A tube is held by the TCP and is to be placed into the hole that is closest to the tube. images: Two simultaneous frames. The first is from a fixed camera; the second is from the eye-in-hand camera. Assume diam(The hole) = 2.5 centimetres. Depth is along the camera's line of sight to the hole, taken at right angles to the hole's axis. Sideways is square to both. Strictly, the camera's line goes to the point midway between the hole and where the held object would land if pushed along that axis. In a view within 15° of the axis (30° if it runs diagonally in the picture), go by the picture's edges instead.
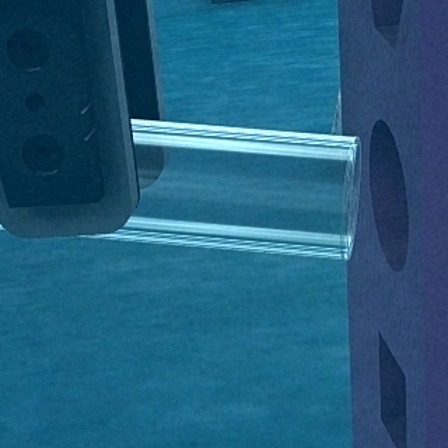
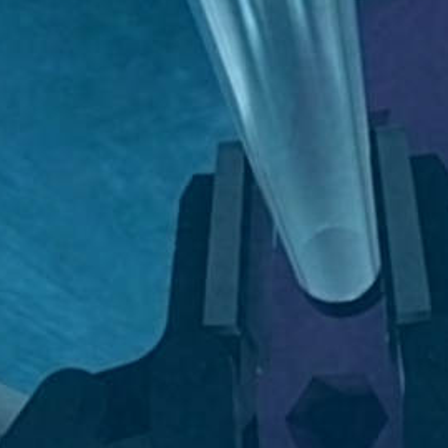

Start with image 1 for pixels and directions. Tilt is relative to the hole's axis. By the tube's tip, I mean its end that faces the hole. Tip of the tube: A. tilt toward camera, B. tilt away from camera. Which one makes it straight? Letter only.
B

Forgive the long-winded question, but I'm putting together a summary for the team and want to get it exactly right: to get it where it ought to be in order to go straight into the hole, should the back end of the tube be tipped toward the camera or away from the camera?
Toward

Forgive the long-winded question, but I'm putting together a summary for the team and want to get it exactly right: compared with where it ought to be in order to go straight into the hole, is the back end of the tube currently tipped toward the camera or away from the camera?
Away

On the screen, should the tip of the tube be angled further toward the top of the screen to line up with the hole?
Yes

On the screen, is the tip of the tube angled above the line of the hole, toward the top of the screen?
No
